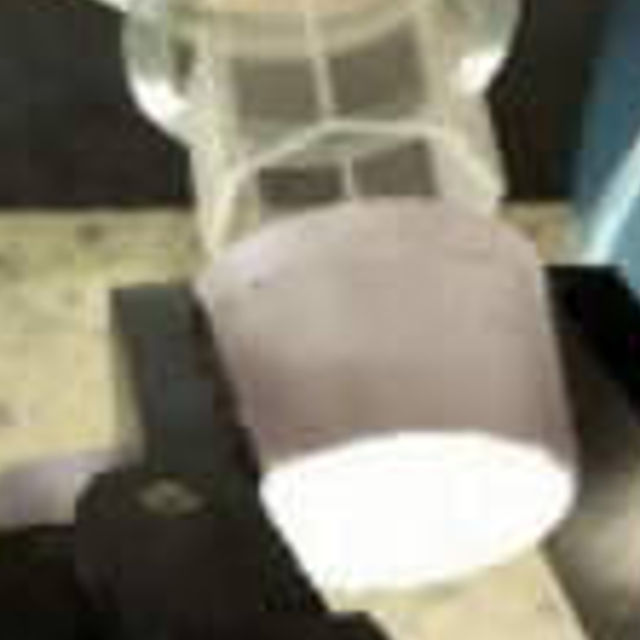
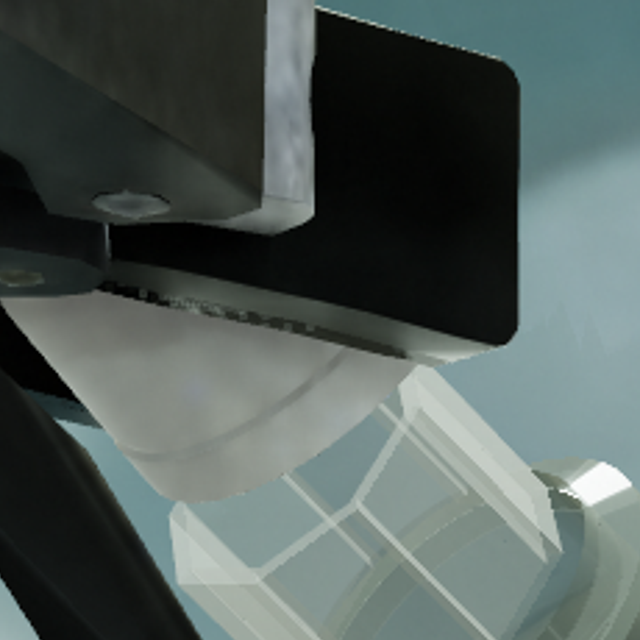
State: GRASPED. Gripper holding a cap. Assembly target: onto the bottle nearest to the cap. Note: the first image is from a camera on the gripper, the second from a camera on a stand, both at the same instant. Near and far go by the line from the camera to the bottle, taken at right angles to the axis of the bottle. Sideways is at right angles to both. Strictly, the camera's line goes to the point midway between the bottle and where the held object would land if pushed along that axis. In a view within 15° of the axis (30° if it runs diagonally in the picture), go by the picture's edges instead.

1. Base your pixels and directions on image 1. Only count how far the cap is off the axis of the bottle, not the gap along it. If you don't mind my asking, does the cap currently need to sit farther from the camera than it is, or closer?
closer
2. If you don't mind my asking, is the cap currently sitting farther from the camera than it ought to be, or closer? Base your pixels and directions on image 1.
farther
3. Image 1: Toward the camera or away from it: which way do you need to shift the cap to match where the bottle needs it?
Toward
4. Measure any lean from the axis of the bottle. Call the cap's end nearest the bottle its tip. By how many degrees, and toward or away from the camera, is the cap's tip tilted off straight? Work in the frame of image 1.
4 degrees, toward the camera.
